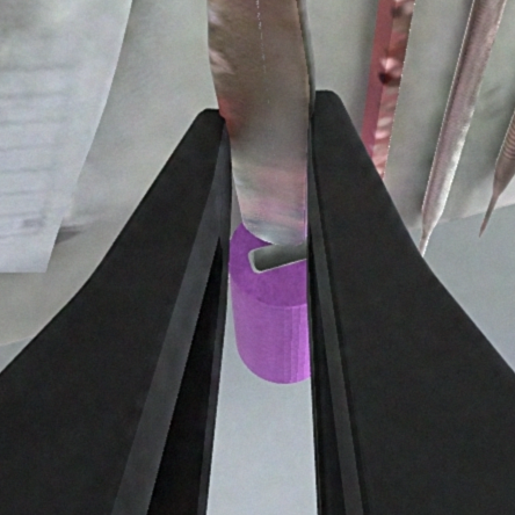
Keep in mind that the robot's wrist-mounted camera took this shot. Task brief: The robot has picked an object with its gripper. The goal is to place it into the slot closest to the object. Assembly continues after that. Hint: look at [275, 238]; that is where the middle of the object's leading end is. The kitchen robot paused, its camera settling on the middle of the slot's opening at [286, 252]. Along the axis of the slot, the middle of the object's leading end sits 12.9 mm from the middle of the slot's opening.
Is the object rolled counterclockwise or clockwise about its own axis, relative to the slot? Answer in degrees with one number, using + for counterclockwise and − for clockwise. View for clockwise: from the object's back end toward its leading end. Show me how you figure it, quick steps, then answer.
Across its leading end, its midline runs from [260, 234] to [291, 242]
Matched to the slot, that would run from [260, 243] to [290, 233]
So it's rolled about 34° clockwise
Answer: -34
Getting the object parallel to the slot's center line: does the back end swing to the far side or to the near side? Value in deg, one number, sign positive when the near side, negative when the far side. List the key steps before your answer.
If it were straight, the object would be seen about 30° from end-on
It's seen about 12° from end-on
Its back end leans 30 - 12 = 18° to the near side, so its leading end points to the far side
Answer: -18
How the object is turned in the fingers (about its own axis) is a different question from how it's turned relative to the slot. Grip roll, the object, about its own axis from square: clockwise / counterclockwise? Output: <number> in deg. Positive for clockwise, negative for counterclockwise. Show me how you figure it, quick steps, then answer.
Across its leading end, its midline runs from [260, 234] to [291, 242]
Square in the fingers, that would run from [259, 238] to [291, 238]
So it's rolled about 15° clockwise
Answer: +15
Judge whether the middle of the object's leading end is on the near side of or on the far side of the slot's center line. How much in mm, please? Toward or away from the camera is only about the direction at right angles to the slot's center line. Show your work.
Leading end at [275, 238], slot at [286, 252]
Gap along the axis ≈ 12.9 mm
Pushed straight in, it lands at [275, 270]
Its miss has a component of 17.3 px to the near side
Scale that way ≈ 4.26 px/mm
Offset = 17.3 / 4.26 = 4.1 mm
Answer: 4.1 mm to the near side
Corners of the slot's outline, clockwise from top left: [249, 251], [314, 233], [322, 253], [256, 272]
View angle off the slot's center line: 29°
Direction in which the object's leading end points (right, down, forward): [-0.02, 0.38, 0.92]
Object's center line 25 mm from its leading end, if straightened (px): [275, 163]
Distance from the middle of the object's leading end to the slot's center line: 4.6 mm
